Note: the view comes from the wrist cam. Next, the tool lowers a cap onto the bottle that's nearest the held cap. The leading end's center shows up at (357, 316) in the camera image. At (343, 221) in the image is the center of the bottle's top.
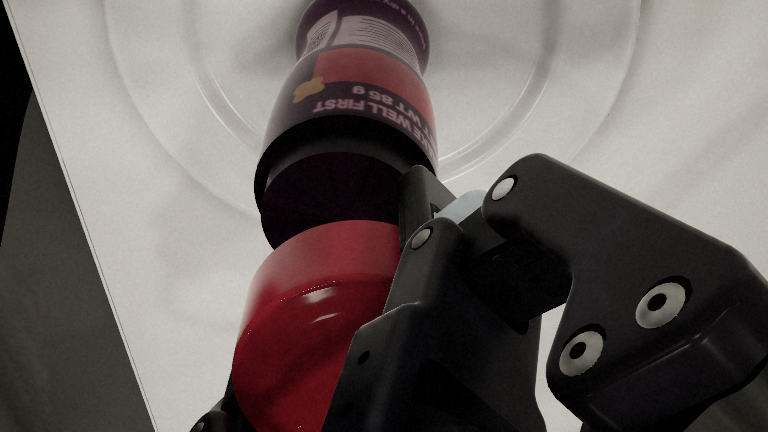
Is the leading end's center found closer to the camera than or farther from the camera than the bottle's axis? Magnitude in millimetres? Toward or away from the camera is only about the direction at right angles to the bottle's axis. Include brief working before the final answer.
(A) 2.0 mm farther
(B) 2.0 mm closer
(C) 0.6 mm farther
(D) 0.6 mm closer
Leading end at (357, 316), bottle at (343, 221)
Gap along the axis ≈ 31.0 mm
Pushed straight on, it lands at (363, 229)
Its miss has a component of 6.3 px farther from the camera
Scale that way ≈ 3.09 px/mm
Offset = 6.3 / 3.09 = 2.0 mm
Answer: A
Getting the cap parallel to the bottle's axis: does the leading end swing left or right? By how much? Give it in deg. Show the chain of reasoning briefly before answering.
Leading end at (357, 316)
10 mm back along its center line: (358, 345)
If it were straight, that would be at (355, 350)
The difference has a component of 2.4 px right
At about 4.74 px/mm, that's 2.4 / 4.74 = 0.5 mm
Its tail end leans asin(0.5 / 10) = 3° that way, so its leading end points left
Answer: right, 3 degrees
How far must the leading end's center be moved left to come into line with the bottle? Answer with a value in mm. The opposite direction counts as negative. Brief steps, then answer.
Leading end at (357, 316), bottle at (343, 221)
Gap along the axis ≈ 31.0 mm
Pushed straight on, it lands at (363, 229)
Its miss has a component of 21.2 px right
Scale that way ≈ 3.93 px/mm
Offset = 21.2 / 3.93 = 5.4 mm
Answer: 5.4
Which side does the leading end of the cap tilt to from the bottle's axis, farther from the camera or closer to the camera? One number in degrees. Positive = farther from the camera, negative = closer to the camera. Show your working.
Leading end at (357, 316)
10 mm back along its center line: (358, 345)
If it were straight, that would be at (355, 350)
The difference has a component of 4.9 px closer to the camera
At about 3.26 px/mm, that's 4.9 / 3.26 = 1.5 mm
Its tail end leans asin(1.5 / 10) = 9° that way, so its leading end points farther from the camera
Answer: 9
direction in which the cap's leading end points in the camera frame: [-0.04, -0.48, 0.87]
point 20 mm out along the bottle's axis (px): (337, 274)
